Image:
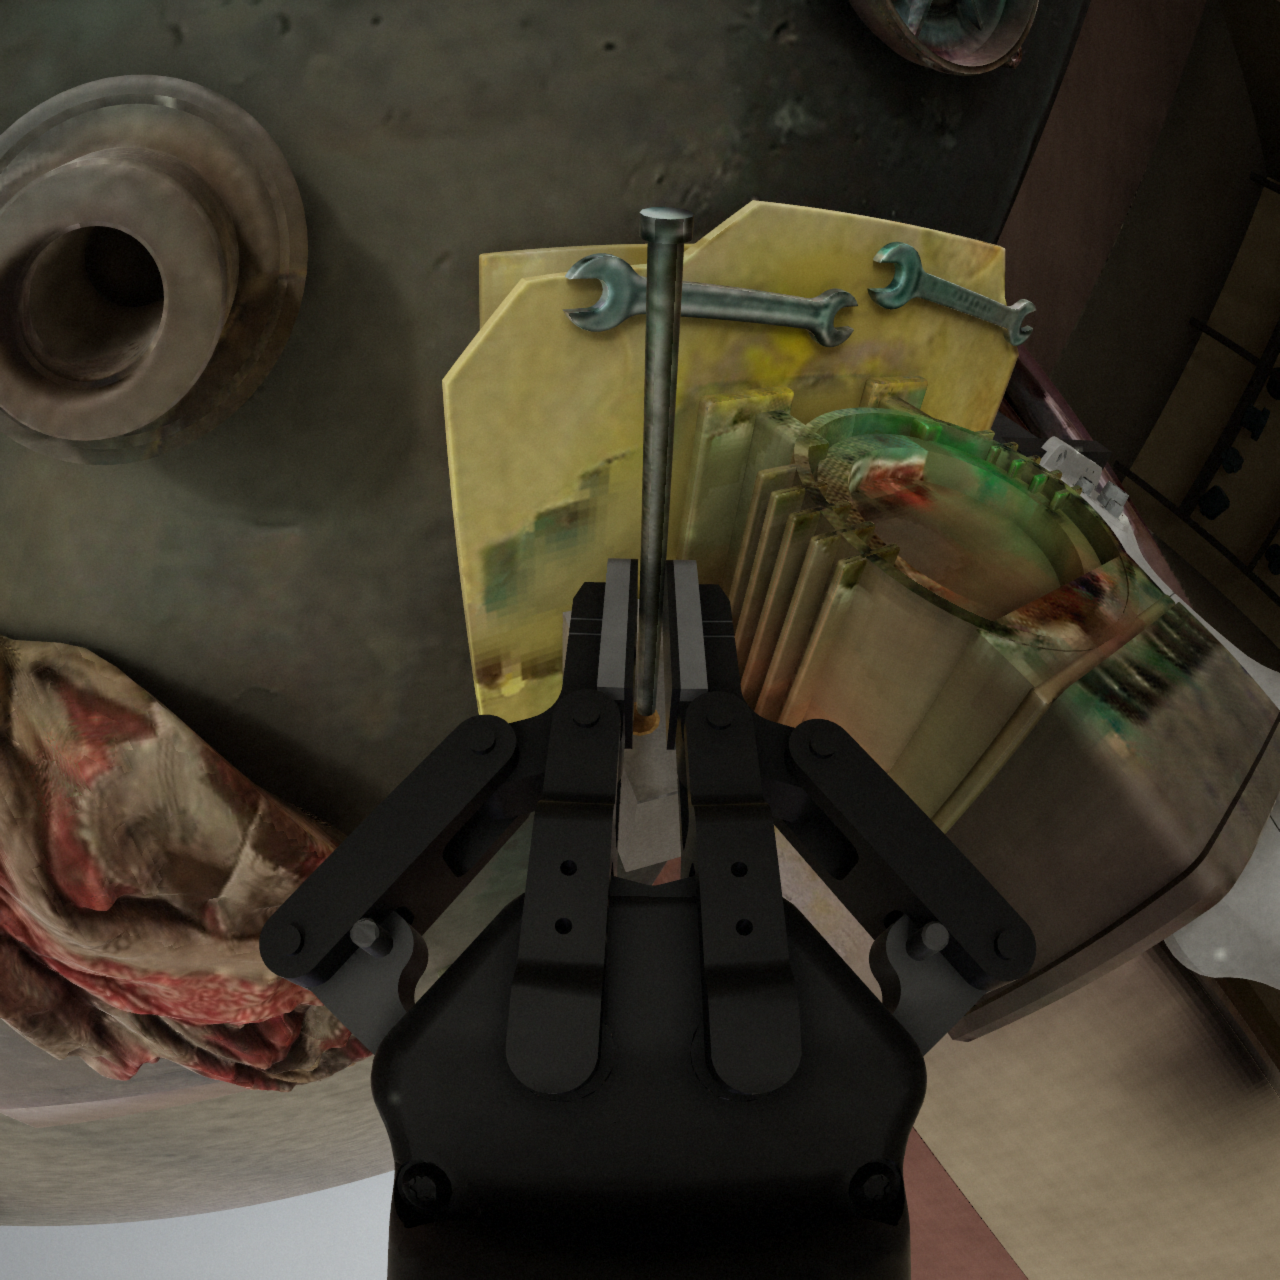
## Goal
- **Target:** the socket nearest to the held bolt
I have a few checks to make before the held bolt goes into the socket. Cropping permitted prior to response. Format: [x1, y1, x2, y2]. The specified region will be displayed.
[590, 640, 710, 760]
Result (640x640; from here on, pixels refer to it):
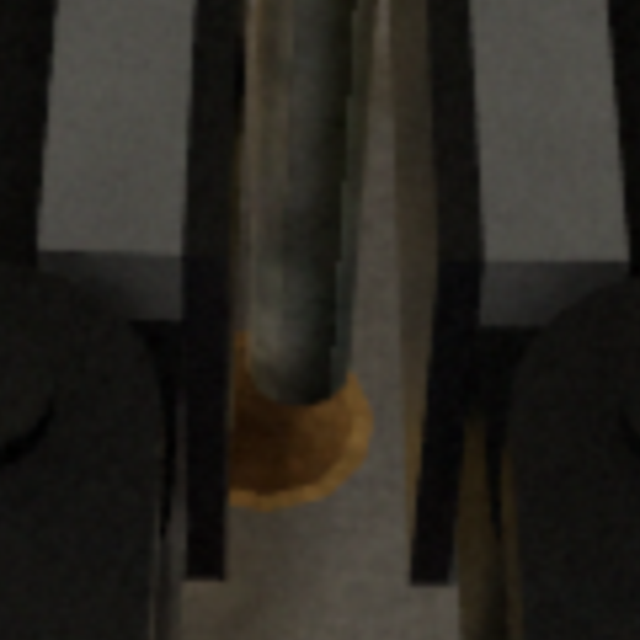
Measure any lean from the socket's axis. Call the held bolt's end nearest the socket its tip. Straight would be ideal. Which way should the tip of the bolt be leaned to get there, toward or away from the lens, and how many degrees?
Toward the lens, 6°
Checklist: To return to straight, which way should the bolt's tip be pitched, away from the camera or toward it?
The tip should be pitched 6° toward the camera.
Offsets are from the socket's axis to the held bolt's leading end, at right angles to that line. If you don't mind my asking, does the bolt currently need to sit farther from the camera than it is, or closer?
closer
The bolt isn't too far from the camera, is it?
Yes, it is.
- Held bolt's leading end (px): [299, 363]
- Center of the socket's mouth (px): [259, 418]
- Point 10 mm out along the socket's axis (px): [275, 304]
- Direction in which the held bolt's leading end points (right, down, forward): [-0.02, 0.63, 0.78]
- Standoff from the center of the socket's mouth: 3.0 mm
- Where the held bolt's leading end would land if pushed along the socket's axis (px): [294, 397]
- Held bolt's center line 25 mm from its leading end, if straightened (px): [346, 50]
